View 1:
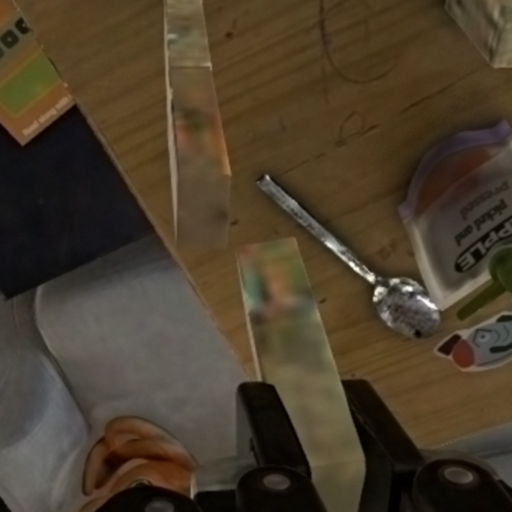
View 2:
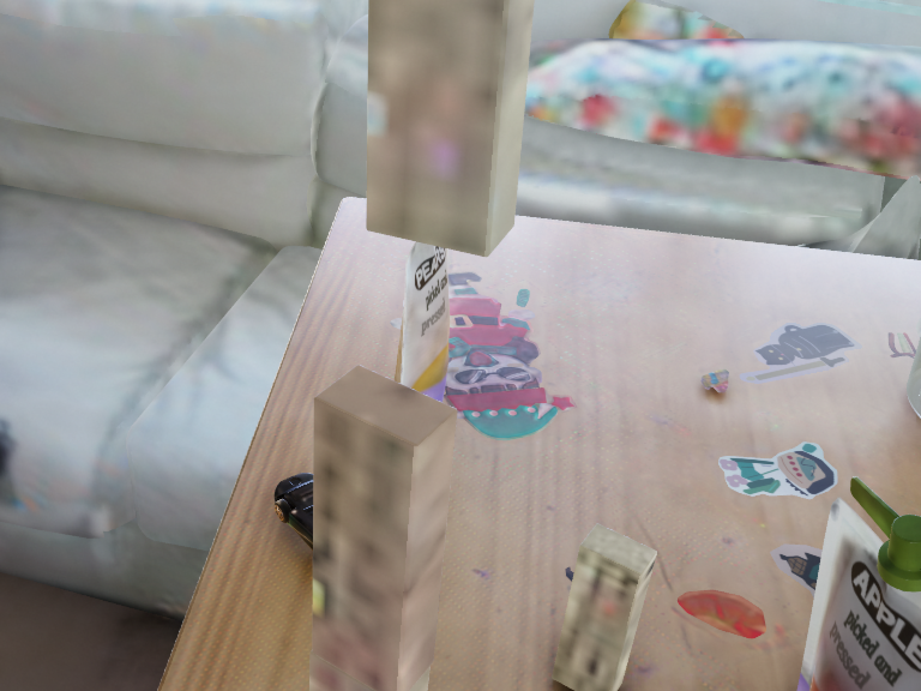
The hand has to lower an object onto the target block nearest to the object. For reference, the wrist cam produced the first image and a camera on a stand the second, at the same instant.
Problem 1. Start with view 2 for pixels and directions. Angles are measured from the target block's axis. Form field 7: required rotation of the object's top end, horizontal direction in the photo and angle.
Right, 2°
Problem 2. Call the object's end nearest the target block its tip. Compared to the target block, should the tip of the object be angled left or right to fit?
Left.
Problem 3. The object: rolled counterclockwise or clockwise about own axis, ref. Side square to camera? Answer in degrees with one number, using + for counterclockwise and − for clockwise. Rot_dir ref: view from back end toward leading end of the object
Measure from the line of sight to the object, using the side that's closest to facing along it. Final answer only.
-22
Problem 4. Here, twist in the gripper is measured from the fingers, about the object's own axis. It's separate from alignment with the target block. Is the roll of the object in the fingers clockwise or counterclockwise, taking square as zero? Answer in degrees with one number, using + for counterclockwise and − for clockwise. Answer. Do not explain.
11
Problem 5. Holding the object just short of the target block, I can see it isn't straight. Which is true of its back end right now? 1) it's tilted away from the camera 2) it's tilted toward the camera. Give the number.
1
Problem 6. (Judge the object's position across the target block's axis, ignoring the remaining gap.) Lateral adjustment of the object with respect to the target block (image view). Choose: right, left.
Left
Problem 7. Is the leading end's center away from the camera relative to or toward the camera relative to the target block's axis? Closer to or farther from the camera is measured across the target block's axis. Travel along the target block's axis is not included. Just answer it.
away
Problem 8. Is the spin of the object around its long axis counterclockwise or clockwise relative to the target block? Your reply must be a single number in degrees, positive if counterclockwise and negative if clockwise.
10
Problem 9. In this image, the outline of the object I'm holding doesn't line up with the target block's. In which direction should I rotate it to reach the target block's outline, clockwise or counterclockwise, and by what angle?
Clockwise, 10°.
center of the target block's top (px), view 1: (203, 213)
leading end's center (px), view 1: (269, 281)
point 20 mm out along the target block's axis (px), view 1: (207, 253)
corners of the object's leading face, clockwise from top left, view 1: (234, 246), (294, 235), (302, 315), (246, 324)
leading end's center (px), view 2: (440, 229)
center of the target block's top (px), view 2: (385, 402)
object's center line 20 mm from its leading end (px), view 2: (445, 129)
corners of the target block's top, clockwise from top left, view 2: (311, 397), (357, 362), (460, 408), (417, 447)
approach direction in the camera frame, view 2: [-0.08, 0.82, 0.56]
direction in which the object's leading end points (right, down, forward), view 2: [-0.05, 0.85, 0.53]
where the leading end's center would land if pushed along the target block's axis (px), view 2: (429, 368)
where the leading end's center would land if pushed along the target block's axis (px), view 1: (255, 213)
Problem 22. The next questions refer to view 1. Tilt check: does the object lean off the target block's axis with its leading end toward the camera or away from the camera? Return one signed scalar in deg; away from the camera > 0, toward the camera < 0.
3
